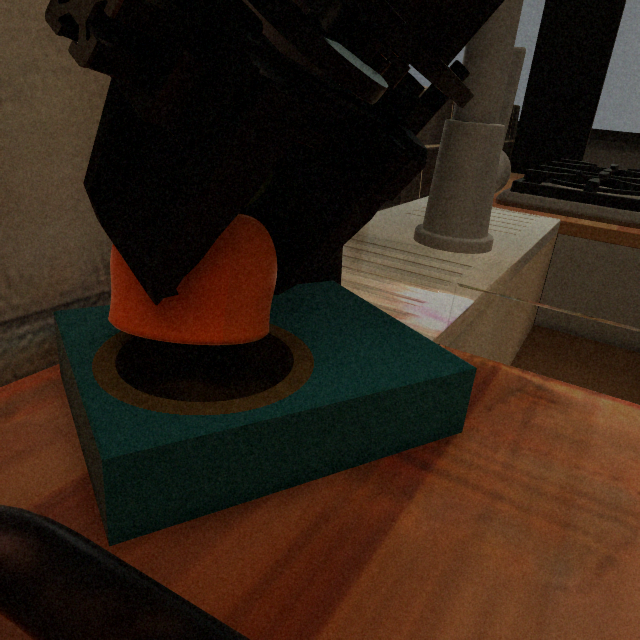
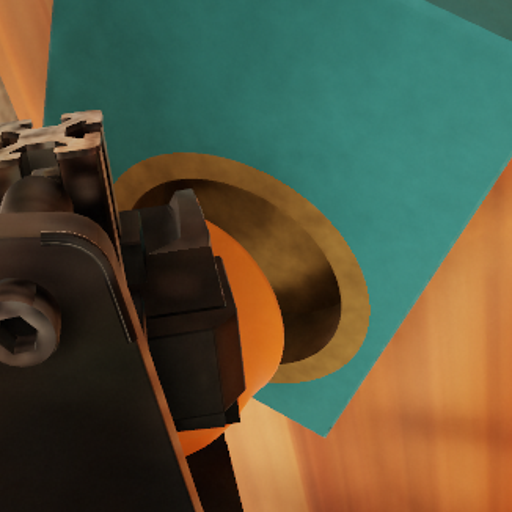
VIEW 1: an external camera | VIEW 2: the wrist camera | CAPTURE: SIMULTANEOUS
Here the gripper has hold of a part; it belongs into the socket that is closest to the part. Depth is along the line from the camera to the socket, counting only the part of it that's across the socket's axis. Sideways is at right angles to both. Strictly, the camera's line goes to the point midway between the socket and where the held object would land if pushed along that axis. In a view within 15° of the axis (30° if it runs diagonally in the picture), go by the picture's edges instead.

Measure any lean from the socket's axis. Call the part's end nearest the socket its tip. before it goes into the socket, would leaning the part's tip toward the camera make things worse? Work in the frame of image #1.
yes
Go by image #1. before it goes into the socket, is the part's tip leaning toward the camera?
yes
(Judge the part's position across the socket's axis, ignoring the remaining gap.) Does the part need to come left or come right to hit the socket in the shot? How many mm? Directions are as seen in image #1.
Right, 3.7 mm
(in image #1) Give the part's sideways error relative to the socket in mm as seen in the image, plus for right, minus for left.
-3.7 mm
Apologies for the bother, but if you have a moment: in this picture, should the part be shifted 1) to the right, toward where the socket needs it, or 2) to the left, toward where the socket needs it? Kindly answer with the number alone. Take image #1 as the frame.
1
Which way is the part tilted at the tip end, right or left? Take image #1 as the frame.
Left
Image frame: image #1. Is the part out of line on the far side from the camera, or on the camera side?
On the far side from the camera, 1.9 mm.
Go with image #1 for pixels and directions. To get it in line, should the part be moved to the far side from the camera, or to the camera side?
To the camera side, 1.9 mm.
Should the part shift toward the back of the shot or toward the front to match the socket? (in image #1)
Toward the front
